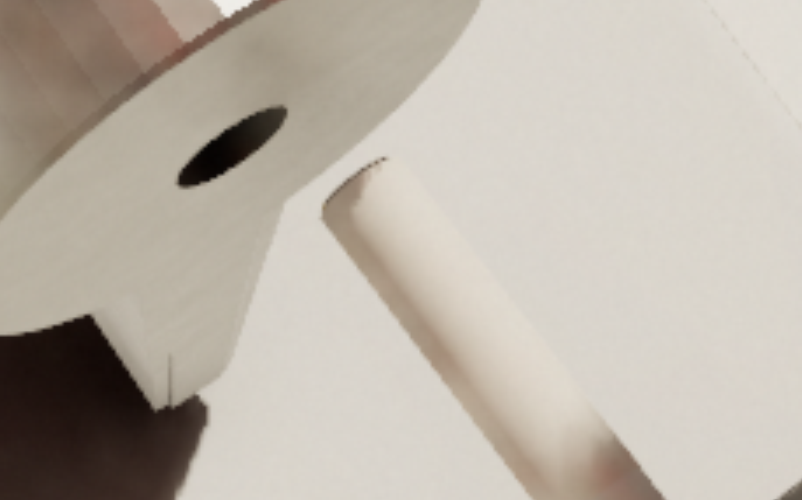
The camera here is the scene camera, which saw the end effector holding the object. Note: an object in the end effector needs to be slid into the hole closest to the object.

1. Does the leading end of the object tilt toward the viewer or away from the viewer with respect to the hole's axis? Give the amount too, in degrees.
away, 2 deg
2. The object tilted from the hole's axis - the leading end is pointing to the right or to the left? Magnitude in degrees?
left, 2 deg
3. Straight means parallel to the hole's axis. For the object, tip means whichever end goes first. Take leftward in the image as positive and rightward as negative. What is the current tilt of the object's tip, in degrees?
2°
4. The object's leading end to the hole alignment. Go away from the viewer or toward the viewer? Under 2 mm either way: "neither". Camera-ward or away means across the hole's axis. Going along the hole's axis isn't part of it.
toward
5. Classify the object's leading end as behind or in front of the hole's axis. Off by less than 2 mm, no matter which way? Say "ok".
behind
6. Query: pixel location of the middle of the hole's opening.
[232, 147]
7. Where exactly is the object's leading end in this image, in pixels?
[357, 184]
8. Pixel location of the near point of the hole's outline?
[220, 133]
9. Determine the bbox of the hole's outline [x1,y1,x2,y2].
[176, 105, 287, 188]
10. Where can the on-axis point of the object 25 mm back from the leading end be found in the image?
[586, 483]
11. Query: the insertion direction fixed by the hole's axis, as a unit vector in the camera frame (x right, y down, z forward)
[-0.57, -0.78, 0.24]
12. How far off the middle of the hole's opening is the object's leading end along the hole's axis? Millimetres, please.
6 mm
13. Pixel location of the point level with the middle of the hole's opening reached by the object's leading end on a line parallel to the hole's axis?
[310, 119]
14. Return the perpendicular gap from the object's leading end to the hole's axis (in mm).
8 mm
